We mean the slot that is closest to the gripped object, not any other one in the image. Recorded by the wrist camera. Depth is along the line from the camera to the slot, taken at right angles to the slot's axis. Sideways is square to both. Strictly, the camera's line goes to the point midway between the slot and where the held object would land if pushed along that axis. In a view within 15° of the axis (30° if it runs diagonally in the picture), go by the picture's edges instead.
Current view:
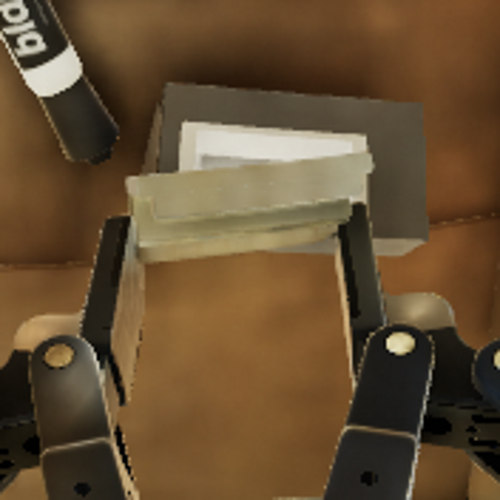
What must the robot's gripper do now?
Swing the gripped object's back end 10° to the left and 12° away from the viewer, pivoting on its leading end. Roll it 11° clockwise, as seen from its back end. Shift the gripped object 5.8 mm to the right and 25.9 mm away from the viewer. Then guide it straight in.
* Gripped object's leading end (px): (225, 211)
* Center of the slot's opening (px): (274, 171)
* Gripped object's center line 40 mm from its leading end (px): (260, 218)
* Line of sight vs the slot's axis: 18°
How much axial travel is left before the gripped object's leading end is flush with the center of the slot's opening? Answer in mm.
Hard to tell from this far: probably 17 to 41 mm. A closer look would settle it.
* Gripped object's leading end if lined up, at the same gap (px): (299, 130)
